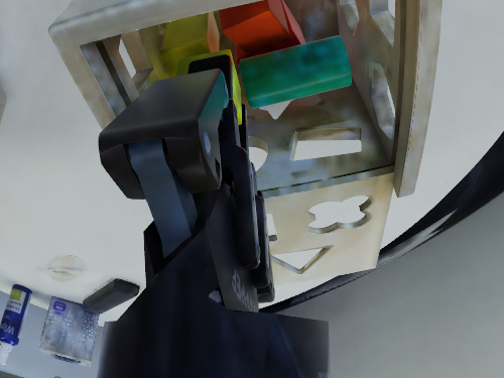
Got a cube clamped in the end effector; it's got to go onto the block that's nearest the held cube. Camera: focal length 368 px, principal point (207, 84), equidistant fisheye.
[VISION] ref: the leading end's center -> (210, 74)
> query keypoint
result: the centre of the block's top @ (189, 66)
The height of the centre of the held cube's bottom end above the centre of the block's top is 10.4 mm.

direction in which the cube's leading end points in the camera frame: [0.04, -0.64, 0.77]
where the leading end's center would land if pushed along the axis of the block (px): (211, 64)
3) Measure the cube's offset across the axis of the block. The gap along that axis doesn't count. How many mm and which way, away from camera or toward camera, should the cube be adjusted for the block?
3.2 mm away from the camera.
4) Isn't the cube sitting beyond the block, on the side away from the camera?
No
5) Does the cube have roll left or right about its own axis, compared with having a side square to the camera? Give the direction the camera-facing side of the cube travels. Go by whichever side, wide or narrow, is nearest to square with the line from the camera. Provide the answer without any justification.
left
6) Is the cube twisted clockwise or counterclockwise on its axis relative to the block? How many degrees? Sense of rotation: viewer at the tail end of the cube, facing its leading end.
clockwise, 2 deg
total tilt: 3 deg
